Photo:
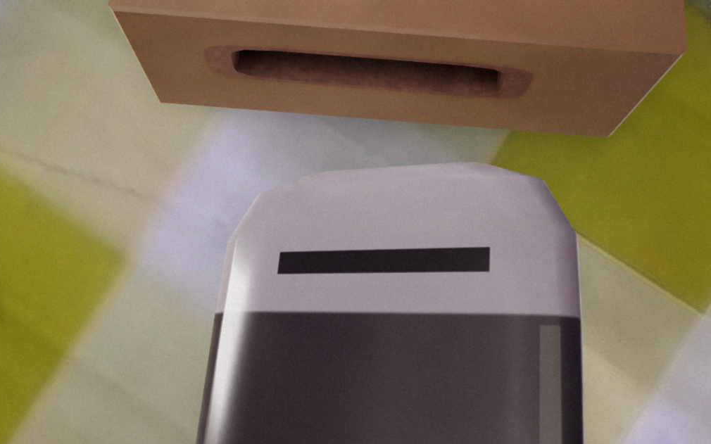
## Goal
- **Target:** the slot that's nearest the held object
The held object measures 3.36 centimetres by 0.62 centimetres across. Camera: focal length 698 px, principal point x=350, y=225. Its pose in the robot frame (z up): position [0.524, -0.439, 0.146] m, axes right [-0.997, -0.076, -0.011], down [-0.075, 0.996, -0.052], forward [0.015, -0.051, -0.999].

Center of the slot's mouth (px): x=367, y=72
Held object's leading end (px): x=396, y=175
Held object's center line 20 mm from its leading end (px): x=381, y=385
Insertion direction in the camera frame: [0.08, -0.95, 0.30]
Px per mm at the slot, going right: 7.9
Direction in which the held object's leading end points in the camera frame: [0.09, -0.94, 0.32]
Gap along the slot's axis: 20.0 mm
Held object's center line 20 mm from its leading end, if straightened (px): x=383, y=386
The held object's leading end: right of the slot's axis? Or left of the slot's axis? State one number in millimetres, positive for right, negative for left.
3.9
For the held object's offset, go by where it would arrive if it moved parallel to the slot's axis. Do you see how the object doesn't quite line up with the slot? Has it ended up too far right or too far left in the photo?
It's ended up too far right.
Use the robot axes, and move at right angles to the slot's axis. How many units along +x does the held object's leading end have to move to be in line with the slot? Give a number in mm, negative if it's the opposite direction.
3.6
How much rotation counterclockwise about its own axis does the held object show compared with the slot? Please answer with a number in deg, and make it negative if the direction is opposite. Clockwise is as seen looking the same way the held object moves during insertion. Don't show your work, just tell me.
21
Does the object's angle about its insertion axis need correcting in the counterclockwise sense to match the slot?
No.
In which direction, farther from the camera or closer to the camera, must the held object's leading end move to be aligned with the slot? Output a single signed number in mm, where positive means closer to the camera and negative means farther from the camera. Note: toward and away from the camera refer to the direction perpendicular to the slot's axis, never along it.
-16.0
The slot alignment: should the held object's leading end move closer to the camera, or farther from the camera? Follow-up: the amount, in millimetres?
Farther, 16.0 mm
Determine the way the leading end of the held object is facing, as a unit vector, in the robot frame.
[-0.01, -0.96, -0.27]
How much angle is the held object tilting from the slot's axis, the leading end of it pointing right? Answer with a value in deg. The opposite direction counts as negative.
1
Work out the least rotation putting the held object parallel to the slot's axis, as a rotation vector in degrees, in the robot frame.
[-1, 0, 1]
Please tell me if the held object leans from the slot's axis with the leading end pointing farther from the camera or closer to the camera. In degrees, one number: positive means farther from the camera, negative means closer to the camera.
1
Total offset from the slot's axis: 16.4 mm
